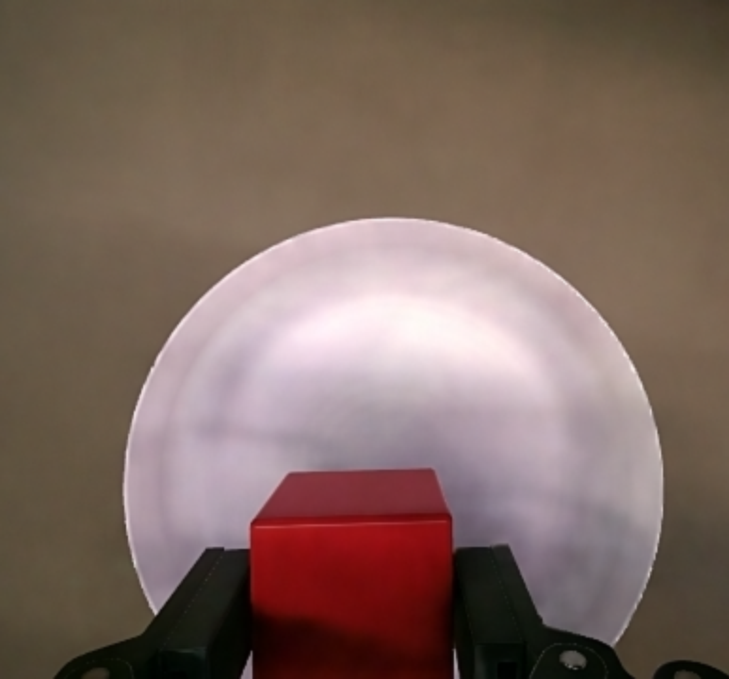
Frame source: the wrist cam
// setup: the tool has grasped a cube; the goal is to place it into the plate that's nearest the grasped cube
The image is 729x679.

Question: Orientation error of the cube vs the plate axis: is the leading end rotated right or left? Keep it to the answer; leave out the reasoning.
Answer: left
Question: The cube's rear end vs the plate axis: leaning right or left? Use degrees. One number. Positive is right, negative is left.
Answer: 3
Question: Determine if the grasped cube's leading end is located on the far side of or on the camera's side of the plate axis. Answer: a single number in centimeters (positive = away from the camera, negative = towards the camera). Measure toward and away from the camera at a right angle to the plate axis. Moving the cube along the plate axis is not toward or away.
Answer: 1.9
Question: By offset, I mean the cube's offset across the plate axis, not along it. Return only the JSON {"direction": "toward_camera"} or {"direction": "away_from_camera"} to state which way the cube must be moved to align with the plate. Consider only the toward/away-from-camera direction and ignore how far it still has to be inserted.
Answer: {"direction": "toward_camera"}
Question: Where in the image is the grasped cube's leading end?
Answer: (362, 544)
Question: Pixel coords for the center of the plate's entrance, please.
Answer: (390, 484)
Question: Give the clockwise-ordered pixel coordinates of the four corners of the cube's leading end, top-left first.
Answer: (286, 471), (434, 467), (436, 617), (288, 623)
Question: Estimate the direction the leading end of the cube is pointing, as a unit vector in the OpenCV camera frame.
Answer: [-0.05, 0.00, 1.00]
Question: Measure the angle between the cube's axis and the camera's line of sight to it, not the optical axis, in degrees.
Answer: 20
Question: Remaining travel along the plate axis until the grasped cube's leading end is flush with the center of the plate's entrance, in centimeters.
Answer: Can't tell exactly from nearly end-on: roughly 0.6 to 2.7 cm. A look from the side would help.
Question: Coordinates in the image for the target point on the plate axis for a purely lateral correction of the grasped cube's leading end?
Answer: (389, 491)
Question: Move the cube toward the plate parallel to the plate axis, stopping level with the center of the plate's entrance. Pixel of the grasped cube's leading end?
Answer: (364, 535)
